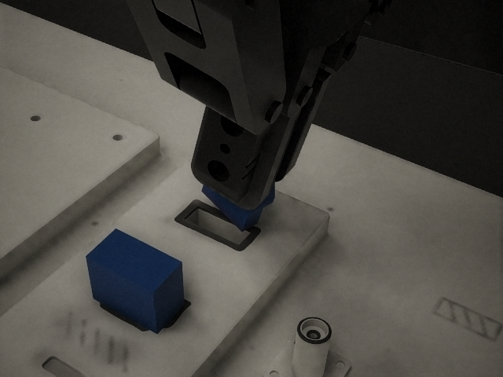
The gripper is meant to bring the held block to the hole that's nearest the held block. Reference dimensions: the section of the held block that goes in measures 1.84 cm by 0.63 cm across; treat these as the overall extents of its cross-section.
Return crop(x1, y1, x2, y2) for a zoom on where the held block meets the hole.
crop(160, 140, 310, 290)
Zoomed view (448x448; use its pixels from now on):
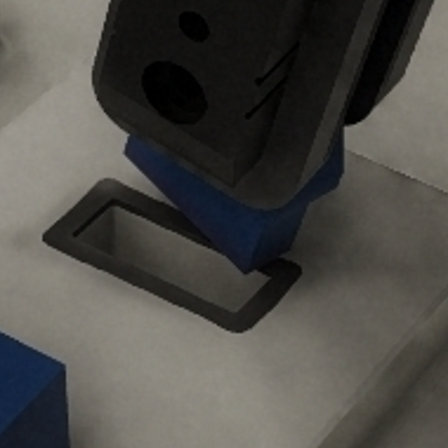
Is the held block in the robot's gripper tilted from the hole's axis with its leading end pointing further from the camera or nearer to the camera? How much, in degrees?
further, 7°
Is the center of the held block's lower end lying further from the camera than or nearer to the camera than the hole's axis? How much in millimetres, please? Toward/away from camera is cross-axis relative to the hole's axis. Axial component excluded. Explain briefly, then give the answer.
Leading end at (206, 201), hole at (172, 254)
Gap along the axis ≈ 3.0 mm
Pushed straight in, it lands at (204, 224)
Its miss has a component of 31.4 px further from the camera
Scale that way ≈ 6.69 px/mm
Offset = 31.4 / 6.69 = 4.7 mm
So: further, 4.7 mm
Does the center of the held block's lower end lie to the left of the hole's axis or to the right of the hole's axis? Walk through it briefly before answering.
Leading end at (206, 201), hole at (172, 254)
Gap along the axis ≈ 3.0 mm
Pushed straight in, it lands at (204, 224)
Its miss has a component of 30.6 px to the right
Scale that way ≈ 10.16 px/mm
Offset = 30.6 / 10.16 = 3.0 mm
So: right
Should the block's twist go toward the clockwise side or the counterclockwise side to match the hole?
counterclockwise
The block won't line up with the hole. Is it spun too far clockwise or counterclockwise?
It's spun 13° too far clockwise.
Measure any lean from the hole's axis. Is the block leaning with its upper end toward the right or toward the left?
Its upper end is leaning toward the right.
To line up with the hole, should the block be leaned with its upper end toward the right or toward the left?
Its upper end should be leaned toward the left.
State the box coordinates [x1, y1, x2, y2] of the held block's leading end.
[122, 130, 290, 275]
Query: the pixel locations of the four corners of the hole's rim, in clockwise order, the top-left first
(68, 236), (112, 196), (277, 272), (235, 315)
